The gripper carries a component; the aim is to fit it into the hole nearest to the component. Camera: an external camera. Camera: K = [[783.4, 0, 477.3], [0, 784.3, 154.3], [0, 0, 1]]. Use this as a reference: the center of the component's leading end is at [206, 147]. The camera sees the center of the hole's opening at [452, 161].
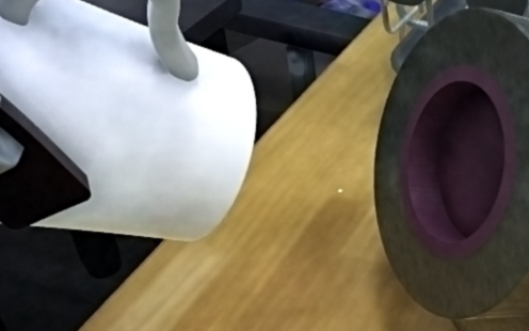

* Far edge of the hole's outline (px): [408, 157]

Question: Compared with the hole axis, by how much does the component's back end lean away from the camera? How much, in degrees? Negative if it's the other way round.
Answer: -7.2

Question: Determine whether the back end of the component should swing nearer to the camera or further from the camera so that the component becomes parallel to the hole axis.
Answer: Further
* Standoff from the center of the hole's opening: 96.9 mm
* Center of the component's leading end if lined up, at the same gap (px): [215, 136]

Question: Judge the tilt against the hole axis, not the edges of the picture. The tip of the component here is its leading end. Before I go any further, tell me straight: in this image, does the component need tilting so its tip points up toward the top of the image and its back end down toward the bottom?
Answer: Yes

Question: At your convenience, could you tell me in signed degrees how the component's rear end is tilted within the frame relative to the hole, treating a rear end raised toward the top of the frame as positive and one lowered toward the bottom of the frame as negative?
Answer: +7.1°

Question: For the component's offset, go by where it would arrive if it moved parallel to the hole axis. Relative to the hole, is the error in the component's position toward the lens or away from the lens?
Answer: Away from the lens

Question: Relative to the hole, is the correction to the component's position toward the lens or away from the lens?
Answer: Toward the lens
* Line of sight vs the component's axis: 64.3 deg
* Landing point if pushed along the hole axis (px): [439, 169]
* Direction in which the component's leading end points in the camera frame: [0.69, 0.20, 0.70]
